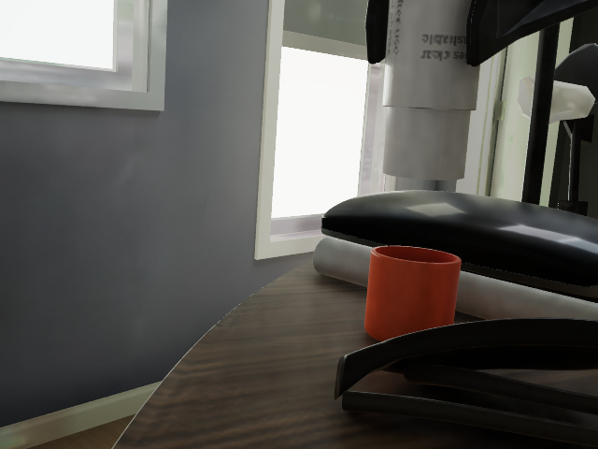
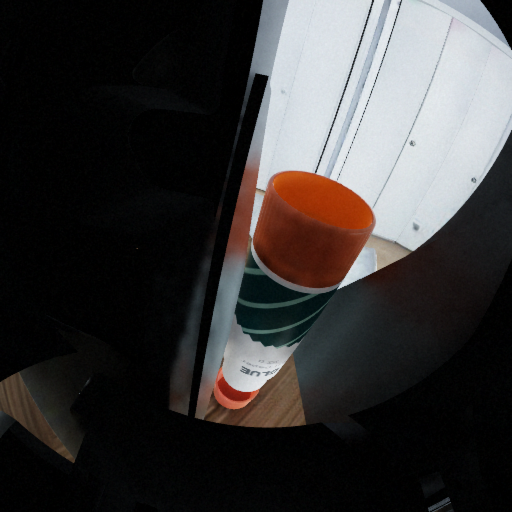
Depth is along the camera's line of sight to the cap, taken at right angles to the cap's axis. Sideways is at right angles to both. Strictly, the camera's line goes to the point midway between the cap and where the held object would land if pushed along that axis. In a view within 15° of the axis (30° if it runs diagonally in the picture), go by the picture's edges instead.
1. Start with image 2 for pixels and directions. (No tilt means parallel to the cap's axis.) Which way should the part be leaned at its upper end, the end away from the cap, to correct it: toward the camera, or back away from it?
Toward the camera
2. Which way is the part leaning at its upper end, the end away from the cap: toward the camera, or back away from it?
Back away from it
